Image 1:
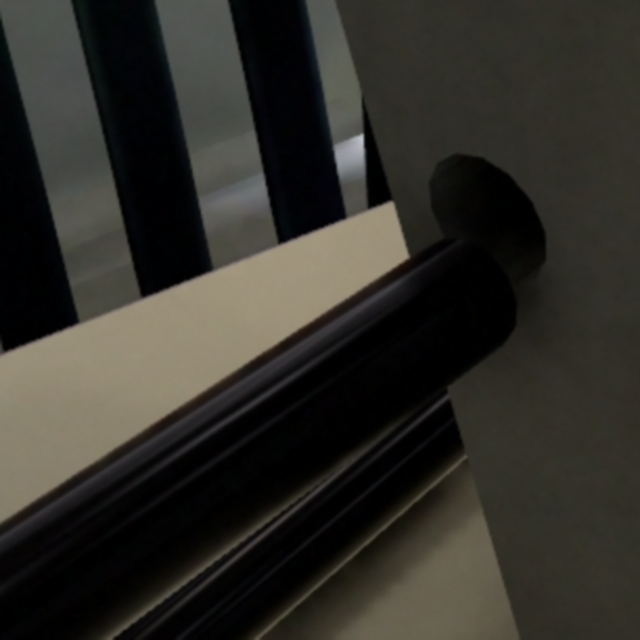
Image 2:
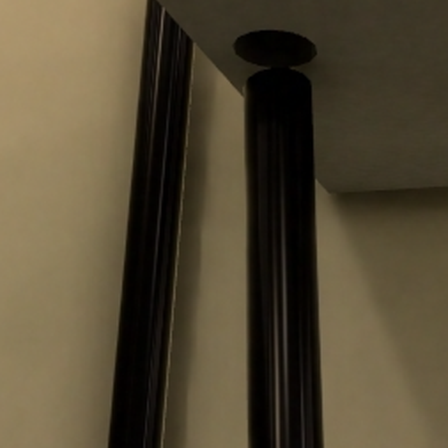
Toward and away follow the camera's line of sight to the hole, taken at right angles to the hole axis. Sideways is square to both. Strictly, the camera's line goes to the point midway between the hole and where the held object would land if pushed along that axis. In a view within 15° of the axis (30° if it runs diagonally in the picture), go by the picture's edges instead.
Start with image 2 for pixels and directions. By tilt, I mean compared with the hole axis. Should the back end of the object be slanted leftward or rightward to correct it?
It should be slanted leftward.
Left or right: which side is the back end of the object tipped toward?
Right
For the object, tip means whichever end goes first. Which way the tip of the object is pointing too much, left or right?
It points too much to the left.
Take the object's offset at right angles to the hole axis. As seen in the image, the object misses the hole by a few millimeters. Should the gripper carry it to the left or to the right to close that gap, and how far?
To the left, 0.9 mm
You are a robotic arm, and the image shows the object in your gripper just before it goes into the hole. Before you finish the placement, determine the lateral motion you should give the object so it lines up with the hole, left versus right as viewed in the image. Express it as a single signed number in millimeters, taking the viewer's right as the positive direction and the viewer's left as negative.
-0.9 mm
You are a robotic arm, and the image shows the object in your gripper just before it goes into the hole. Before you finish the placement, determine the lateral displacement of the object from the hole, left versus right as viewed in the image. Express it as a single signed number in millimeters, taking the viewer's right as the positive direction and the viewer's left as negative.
+0.9 mm
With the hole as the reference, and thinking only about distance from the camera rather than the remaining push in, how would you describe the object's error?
Further from the camera than the target
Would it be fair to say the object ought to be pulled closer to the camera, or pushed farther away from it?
pulled
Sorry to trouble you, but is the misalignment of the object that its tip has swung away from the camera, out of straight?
Yes
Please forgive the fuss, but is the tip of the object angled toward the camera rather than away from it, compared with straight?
No
